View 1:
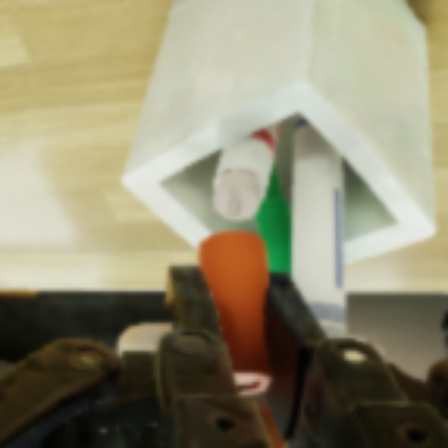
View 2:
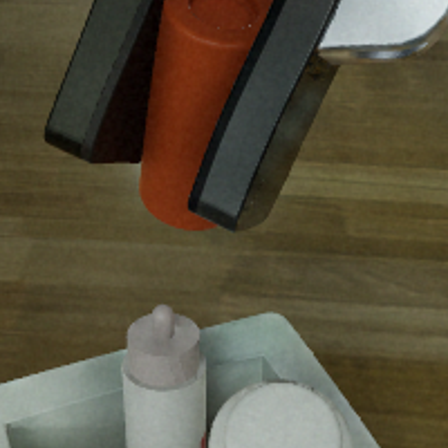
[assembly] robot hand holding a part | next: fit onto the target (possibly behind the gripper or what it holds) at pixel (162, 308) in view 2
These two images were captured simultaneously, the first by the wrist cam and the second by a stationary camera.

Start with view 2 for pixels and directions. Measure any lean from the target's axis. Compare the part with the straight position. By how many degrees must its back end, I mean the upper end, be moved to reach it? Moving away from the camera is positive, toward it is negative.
+12°
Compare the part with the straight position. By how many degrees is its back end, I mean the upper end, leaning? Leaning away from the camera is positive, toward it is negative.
-12°
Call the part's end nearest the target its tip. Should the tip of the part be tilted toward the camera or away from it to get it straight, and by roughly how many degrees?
Toward the camera, 12°
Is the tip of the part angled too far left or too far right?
Too far left
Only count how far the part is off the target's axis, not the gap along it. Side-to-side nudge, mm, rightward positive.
-4.6 mm
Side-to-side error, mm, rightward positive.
4.6 mm
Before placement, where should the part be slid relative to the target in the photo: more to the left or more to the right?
It should be slid more to the left.
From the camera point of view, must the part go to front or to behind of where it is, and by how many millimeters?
To front, 8.1 mm
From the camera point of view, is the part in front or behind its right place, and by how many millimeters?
Behind, 8.1 mm
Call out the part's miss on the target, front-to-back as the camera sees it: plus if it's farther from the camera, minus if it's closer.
+8.1 mm
